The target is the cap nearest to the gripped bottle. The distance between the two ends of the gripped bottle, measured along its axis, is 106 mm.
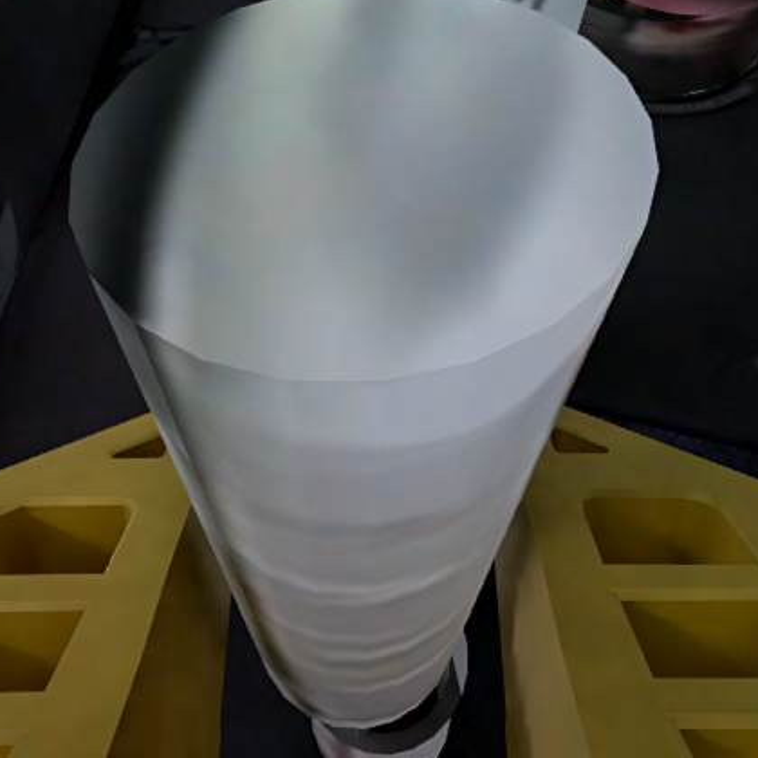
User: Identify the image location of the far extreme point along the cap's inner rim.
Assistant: [385, 579]

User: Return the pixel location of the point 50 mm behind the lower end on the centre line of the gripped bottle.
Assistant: [358, 520]

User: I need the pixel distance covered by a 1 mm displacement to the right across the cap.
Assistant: 7.2

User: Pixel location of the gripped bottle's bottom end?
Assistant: [354, 658]

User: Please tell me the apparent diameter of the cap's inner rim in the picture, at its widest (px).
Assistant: 153 px

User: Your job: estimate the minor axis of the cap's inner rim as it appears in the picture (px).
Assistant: 134 px

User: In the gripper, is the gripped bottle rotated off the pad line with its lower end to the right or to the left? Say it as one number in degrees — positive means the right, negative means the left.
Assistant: -1

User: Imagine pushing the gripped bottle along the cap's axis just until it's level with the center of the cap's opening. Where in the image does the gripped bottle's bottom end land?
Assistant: [354, 666]

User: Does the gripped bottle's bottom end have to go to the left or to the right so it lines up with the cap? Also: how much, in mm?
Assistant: right, 3.9 mm

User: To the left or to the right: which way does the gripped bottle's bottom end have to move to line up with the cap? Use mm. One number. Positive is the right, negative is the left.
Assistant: 3.9

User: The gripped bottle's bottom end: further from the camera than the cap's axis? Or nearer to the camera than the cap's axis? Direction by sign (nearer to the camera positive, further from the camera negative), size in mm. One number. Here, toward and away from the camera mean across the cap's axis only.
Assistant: 1.9

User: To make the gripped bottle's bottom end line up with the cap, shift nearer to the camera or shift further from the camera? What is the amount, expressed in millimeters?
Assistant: further, 1.9 mm

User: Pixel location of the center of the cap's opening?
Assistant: [383, 652]

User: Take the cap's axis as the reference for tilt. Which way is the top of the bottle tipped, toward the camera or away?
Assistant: toward

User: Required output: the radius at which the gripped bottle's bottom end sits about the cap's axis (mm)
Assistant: 4.4 mm

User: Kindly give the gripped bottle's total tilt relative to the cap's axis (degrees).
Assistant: 4°
